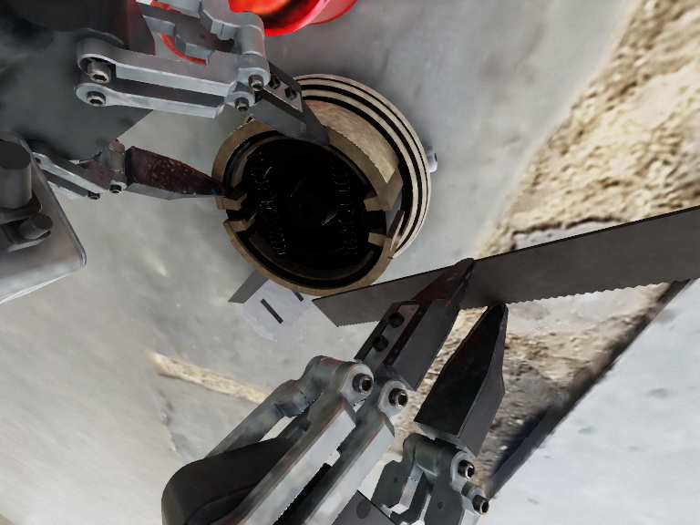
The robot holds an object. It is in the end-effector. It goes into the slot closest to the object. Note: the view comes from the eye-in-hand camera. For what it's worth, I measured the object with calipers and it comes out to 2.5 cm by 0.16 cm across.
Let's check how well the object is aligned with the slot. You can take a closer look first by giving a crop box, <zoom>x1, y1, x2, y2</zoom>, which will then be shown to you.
<zoom>210, 210, 460, 460</zoom>
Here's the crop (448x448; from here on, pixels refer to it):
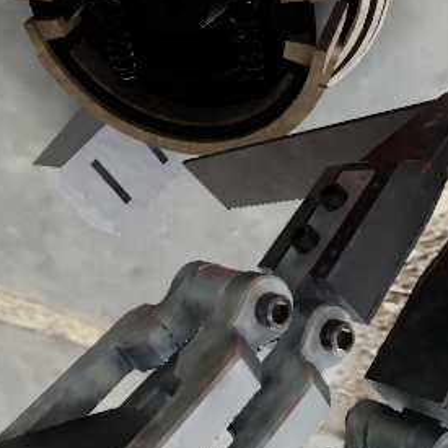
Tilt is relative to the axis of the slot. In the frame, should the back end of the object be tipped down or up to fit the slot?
down
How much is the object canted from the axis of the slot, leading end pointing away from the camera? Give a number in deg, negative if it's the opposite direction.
-4
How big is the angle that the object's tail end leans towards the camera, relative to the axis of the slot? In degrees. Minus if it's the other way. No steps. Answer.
-4
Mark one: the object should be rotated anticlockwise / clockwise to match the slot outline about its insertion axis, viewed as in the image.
clockwise
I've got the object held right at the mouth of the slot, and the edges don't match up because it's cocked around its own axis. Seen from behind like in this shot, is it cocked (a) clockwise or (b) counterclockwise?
b
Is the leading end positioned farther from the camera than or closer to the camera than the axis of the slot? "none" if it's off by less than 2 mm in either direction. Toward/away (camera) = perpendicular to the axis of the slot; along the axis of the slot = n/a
closer
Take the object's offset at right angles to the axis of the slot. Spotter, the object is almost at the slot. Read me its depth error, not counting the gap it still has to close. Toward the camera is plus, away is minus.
+8.2 mm
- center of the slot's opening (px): [111, 181]
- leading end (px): [206, 185]
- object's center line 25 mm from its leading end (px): [251, 177]
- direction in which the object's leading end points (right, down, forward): [-0.63, 0.21, 0.75]
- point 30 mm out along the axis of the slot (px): [138, 185]
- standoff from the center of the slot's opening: 101.2 mm
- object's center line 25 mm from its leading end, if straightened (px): [246, 190]
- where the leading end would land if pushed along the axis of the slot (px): [96, 172]
